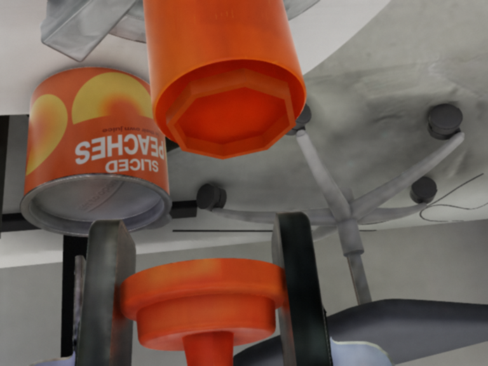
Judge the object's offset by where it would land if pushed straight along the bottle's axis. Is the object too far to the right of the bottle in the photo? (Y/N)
N

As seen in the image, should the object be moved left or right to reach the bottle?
Right

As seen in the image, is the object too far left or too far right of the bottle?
Too far left

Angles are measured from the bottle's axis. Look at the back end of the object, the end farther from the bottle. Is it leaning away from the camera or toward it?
Away

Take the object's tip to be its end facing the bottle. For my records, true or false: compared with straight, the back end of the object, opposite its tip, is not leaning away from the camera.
False

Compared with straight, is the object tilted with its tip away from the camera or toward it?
It's tilted with its tip toward the camera.

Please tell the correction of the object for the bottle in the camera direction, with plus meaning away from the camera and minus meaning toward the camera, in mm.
-10.8 mm

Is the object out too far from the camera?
Yes

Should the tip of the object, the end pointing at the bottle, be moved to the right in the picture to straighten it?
No

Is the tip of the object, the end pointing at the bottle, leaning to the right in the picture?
Yes

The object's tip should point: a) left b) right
a
